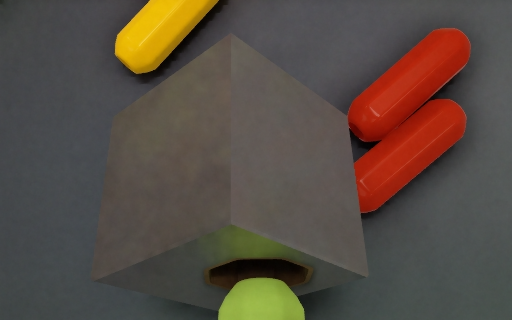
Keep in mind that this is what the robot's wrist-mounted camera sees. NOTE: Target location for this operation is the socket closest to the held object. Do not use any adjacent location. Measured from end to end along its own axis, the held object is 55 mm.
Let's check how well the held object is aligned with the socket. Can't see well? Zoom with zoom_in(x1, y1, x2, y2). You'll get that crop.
zoom_in(180, 140, 360, 320)
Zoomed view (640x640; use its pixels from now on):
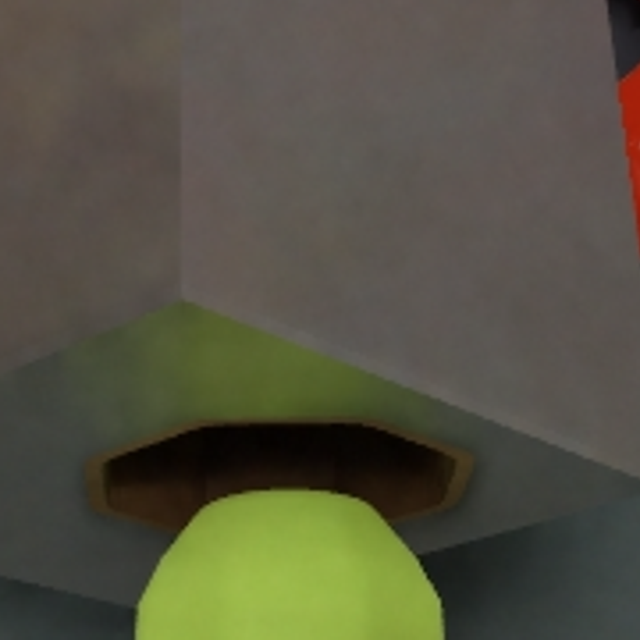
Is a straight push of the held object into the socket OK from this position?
No. Shift the held object 1.9 mm toward the viewer. Then guide it straight in.
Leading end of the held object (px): (286, 514)
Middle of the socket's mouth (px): (277, 484)
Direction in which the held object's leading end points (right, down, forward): [-0.01, -0.86, 0.51]
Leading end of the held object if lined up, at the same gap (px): (278, 505)
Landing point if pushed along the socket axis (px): (286, 493)
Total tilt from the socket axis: 0.9 degrees
